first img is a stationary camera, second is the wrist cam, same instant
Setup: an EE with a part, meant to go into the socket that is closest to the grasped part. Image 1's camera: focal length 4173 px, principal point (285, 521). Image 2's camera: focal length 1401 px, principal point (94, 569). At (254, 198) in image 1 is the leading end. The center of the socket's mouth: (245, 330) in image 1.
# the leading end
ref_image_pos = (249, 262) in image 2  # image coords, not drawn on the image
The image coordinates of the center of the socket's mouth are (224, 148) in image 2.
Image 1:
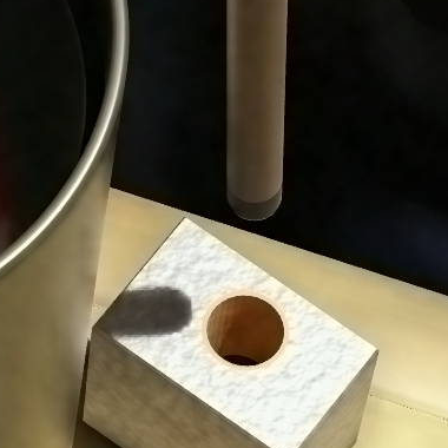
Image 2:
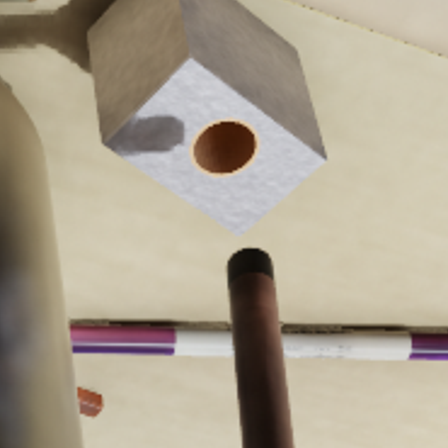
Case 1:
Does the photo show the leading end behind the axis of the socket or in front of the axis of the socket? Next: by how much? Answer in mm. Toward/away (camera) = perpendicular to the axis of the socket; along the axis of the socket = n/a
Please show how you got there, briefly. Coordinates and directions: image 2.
Image 2: leading end at (249, 262), socket at (224, 148)
Image 1: leading end at (254, 198), socket at (245, 330)
Let g be the gap along the axis, d the offset away from image 2's camera, and s the offset to the right in image 2
s ≈ 0.0 mm
In image 2 it looks 18.8 mm out along the axis: 0.62 g + 0.78 d = 18.8
In image 1 it looks 18.7 mm out along the axis: 0.43 g - 0.8 d + 0.43 s = 18.7
Solving: g = 35.6 mm, d = -4.2 mm
Answer: 4.2 mm in front
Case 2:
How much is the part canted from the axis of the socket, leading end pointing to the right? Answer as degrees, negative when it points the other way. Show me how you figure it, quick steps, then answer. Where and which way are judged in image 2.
Leading end at (249, 262)
30 mm back along its center line: (262, 395)
If it were straight, that would be at (276, 393)
The difference has a component of 14.1 px to the left
At about 6.51 px/mm, that's 14.1 / 6.51 = 2.2 mm
Its back end leans asin(2.2 / 30) = 4° that way, so its leading end points to the right
Answer: 4
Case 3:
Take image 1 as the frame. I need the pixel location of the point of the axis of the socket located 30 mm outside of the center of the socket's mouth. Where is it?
(261, 242)
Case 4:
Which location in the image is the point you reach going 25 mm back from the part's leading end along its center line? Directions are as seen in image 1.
(255, 118)
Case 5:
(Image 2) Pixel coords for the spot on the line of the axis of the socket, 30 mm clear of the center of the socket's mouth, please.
(248, 258)
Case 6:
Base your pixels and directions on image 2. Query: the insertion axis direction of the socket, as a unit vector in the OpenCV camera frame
[-0.08, -0.81, 0.59]
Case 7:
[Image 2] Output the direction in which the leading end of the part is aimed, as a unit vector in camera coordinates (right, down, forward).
[-0.01, -0.81, 0.58]
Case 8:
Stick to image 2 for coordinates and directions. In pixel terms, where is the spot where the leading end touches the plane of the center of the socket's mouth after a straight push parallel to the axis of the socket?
(220, 129)
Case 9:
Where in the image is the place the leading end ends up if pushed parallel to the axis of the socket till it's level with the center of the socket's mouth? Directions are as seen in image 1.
(236, 305)
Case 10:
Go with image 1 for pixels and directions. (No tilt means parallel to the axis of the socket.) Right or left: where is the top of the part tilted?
left
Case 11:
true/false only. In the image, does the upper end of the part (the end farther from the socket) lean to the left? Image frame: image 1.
true
